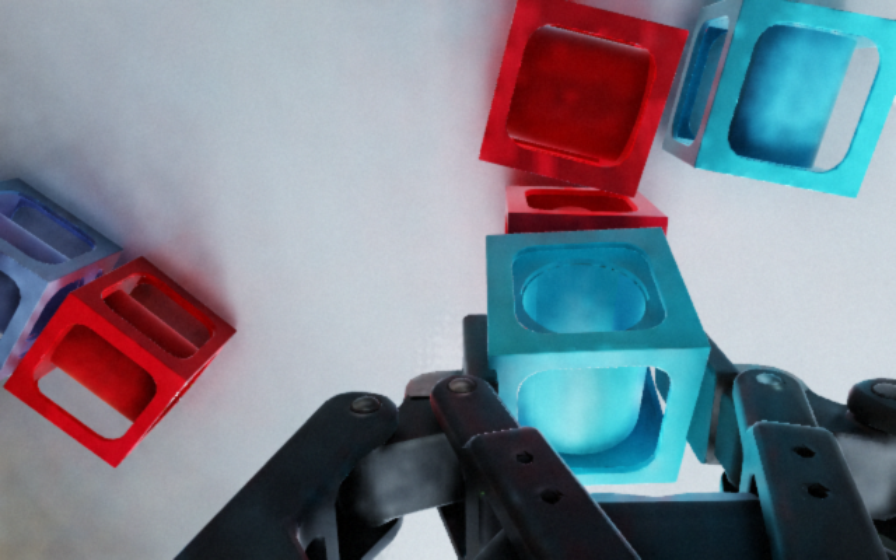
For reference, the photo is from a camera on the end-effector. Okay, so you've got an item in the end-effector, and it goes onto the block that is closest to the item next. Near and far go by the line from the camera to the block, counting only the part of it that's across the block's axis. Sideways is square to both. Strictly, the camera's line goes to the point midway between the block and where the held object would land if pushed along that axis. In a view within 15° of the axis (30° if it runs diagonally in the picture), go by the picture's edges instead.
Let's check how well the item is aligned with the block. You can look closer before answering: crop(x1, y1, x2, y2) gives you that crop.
crop(390, 100, 770, 480)
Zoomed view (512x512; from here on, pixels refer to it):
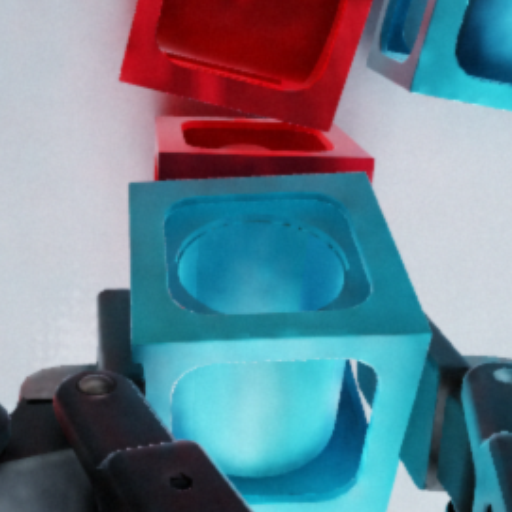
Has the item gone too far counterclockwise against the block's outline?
Yes
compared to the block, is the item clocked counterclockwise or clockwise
counterclockwise
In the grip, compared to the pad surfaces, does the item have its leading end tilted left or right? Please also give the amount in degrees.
0.1 deg left
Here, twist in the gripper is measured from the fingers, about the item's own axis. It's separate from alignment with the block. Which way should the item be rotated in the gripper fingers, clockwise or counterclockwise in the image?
Clockwise
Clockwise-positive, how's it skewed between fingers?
-1.7°
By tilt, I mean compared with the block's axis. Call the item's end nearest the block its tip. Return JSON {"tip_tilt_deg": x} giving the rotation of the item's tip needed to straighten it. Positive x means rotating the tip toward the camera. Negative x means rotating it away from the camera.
{"tip_tilt_deg": -19.5}
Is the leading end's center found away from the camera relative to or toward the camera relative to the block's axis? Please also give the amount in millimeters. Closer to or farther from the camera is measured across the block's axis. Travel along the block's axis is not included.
3.0 mm toward
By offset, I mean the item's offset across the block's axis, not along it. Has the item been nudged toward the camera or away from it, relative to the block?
Toward it
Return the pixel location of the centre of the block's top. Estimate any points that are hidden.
(259, 257)
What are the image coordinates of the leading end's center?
(239, 267)
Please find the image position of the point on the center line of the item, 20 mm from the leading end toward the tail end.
(255, 334)
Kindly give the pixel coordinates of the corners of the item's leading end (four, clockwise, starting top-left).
(127, 180), (366, 170), (337, 343), (131, 351)
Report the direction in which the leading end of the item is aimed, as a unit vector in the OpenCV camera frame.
[0.00, -0.60, 0.80]
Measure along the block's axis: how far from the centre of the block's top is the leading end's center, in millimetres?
10.8 mm
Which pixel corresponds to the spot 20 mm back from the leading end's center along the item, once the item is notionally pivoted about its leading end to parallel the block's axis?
(250, 304)
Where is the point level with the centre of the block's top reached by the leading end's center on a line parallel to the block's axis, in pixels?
(234, 251)
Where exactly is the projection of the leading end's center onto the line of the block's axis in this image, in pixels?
(266, 273)
